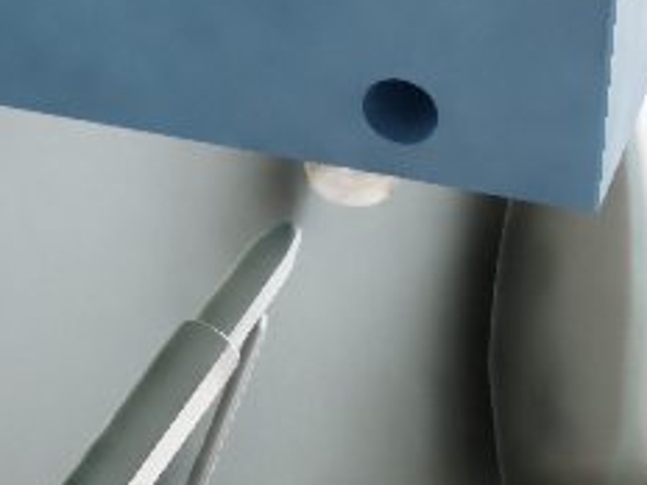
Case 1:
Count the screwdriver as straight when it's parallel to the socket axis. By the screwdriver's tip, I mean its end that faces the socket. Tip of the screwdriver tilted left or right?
Right
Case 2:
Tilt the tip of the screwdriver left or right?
Left
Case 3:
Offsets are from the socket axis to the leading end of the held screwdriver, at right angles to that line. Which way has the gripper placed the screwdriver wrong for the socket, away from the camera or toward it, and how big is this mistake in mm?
Away from the camera, 6.4 mm.
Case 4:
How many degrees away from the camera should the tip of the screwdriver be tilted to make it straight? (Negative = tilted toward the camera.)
18.6°
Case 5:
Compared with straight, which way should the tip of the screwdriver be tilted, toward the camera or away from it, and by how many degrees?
Away from the camera, 18.6°
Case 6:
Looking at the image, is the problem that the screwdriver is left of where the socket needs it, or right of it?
It's left of it.
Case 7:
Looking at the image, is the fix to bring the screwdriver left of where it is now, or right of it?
The fix is to bring it right.
